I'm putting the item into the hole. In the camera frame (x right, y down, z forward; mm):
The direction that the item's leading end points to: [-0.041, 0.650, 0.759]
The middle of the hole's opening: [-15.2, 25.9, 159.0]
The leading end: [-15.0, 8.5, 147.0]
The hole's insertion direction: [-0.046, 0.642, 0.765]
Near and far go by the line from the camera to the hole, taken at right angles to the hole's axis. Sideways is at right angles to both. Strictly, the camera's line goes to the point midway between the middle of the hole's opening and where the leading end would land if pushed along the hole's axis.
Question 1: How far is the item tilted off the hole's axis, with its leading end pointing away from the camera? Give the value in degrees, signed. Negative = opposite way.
-0.6
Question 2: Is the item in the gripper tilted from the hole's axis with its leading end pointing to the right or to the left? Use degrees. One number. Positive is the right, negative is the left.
0.2
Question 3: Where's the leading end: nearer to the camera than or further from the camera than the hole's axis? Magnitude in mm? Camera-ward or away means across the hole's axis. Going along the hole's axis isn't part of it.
5.7 mm further
